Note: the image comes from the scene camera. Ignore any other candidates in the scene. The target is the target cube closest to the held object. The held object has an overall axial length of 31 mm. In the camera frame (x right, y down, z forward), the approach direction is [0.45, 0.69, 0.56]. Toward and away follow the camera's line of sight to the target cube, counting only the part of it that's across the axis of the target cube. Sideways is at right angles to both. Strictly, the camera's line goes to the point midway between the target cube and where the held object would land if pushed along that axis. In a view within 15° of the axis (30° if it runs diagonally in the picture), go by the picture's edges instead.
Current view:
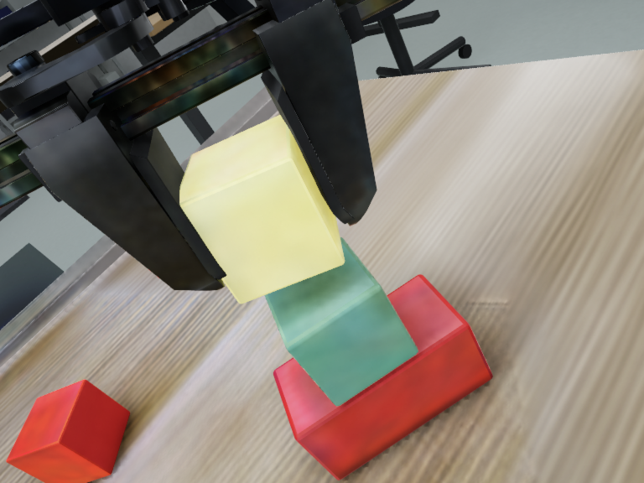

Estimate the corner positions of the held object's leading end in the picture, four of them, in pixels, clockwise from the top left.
[245, 241], [334, 205], [346, 264], [239, 306]
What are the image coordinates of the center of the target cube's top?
[315, 286]
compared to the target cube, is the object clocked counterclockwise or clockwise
clockwise
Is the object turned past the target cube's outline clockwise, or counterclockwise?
clockwise
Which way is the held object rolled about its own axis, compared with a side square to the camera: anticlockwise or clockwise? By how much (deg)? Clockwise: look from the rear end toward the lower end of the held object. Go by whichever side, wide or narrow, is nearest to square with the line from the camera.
clockwise, 15 deg
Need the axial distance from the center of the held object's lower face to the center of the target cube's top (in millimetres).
11.7 mm
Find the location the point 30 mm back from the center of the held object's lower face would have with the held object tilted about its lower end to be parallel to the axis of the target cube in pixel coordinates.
[227, 164]
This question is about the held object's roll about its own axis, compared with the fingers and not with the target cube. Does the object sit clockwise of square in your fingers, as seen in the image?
Yes
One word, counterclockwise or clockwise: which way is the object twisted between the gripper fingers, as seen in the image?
clockwise
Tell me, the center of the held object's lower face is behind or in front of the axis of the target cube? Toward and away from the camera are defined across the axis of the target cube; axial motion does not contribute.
behind
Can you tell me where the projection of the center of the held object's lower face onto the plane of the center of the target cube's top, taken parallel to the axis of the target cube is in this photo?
[310, 280]
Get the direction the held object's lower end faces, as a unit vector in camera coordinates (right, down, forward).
[0.39, 0.75, 0.54]
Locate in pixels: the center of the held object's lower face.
[290, 252]
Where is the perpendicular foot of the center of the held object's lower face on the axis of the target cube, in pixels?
[294, 257]
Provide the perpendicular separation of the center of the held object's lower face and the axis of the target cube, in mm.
3.4 mm
